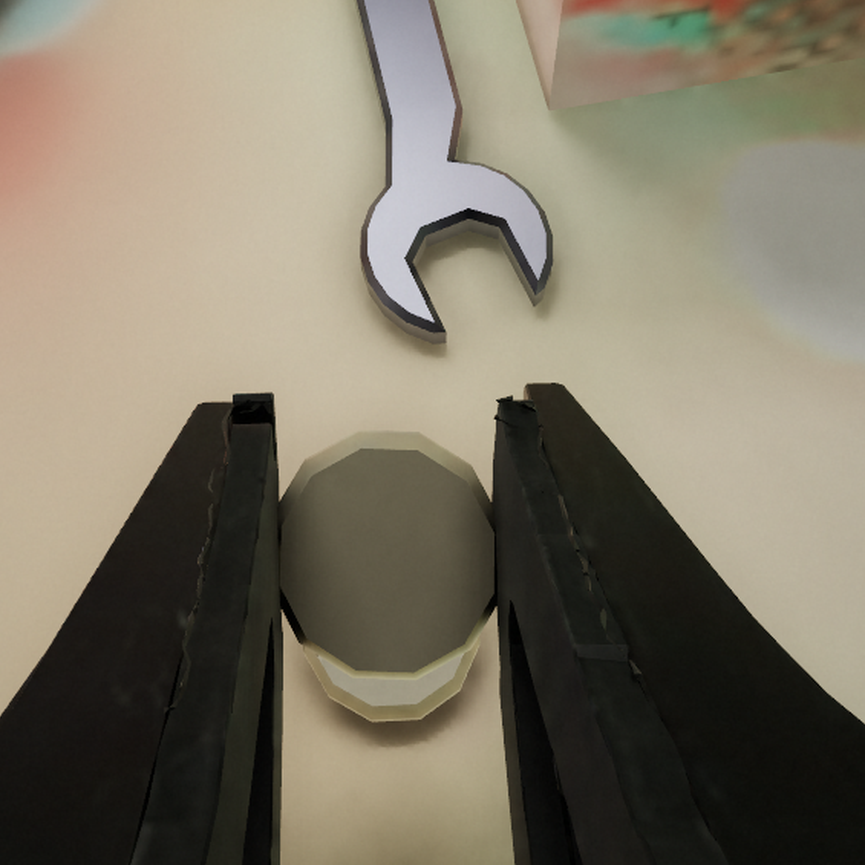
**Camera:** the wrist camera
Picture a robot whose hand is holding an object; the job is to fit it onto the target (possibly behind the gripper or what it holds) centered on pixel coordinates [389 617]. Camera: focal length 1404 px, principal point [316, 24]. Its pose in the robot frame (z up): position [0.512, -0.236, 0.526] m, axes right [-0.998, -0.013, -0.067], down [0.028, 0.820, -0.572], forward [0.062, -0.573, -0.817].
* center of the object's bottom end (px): [385, 543]
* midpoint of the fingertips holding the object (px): [384, 464]
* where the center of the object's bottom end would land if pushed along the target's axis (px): [395, 641]

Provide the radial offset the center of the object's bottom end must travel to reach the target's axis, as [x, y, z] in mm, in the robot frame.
[0.5, -2.0, 0.0]

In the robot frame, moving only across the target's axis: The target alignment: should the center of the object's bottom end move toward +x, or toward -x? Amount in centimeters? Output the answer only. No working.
+x, 0.05 cm

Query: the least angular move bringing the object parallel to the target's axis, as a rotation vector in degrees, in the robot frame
[27, 2, 0]

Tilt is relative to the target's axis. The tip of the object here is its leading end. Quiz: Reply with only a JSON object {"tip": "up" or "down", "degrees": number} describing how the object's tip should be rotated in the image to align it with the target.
{"tip": "down", "degrees": 27}

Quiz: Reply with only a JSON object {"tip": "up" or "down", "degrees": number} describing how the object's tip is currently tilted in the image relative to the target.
{"tip": "up", "degrees": 27}

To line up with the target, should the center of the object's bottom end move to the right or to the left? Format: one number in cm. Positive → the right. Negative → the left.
-0.04

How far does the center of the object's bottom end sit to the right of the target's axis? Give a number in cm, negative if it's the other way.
0.04

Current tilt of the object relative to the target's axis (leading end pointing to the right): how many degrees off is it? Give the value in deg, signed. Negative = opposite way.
-2

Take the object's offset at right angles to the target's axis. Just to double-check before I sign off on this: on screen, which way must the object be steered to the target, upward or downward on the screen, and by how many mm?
Upward, 2.0 mm

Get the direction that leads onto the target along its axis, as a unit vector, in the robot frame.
[0.00, 0.00, -1.00]
